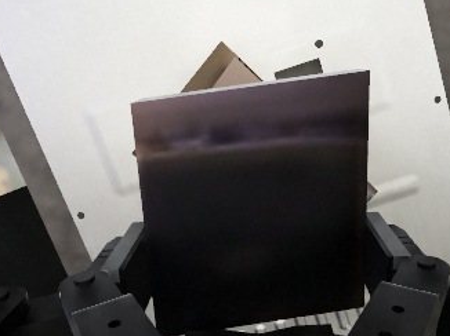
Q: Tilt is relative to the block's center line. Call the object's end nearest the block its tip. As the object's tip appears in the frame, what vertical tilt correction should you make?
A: Tip tilted down

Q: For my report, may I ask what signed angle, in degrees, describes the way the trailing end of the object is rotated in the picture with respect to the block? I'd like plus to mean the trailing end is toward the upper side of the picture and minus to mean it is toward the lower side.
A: -5°

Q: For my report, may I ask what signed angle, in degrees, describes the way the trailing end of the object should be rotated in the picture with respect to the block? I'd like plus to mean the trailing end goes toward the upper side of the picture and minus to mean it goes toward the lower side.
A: +5°

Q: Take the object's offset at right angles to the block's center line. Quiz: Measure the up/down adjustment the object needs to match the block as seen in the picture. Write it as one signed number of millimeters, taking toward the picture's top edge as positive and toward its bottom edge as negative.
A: -4.8 mm

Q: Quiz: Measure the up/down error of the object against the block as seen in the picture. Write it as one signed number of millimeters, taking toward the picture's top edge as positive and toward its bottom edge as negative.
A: +4.8 mm

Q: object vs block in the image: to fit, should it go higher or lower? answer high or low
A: low
